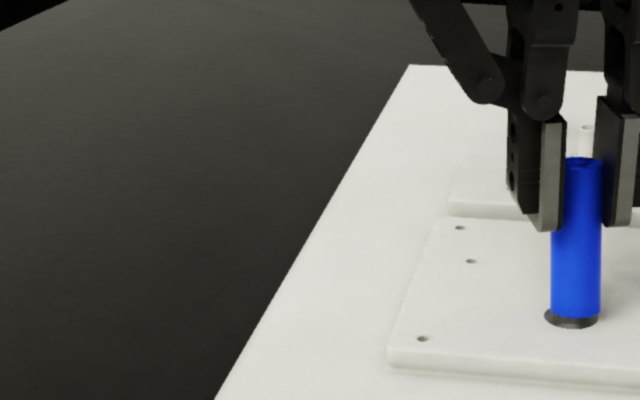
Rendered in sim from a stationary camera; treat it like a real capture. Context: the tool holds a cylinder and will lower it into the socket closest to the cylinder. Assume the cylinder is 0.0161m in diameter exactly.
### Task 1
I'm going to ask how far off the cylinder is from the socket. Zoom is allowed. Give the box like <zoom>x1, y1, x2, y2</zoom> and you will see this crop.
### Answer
<zoom>400, 90, 640, 330</zoom>
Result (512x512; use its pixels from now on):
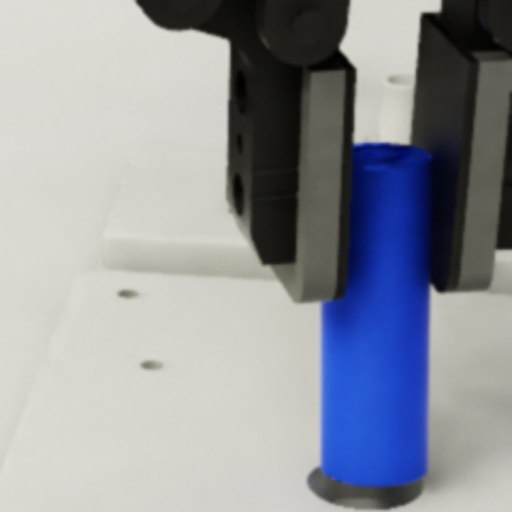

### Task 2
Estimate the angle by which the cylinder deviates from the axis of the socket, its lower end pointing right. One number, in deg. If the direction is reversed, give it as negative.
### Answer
+2

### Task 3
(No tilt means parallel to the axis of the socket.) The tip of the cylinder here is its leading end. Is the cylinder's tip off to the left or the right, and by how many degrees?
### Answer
The right, 2°

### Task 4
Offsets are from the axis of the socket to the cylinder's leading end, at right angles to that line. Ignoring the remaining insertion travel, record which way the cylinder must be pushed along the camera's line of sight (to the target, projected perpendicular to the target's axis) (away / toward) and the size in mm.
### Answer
Toward, 1 mm

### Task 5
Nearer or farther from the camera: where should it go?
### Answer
nearer
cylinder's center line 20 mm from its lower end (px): [375, 344]
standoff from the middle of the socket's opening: 1 mm
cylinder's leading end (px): [374, 470]
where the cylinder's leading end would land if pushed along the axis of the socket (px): [373, 479]
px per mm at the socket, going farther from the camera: 2.9
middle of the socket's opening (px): [365, 482]

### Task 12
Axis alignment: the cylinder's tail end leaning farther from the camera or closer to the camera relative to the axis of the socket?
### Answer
farther

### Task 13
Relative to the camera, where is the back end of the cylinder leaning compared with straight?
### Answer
Away from the camera
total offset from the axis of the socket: 2 mm
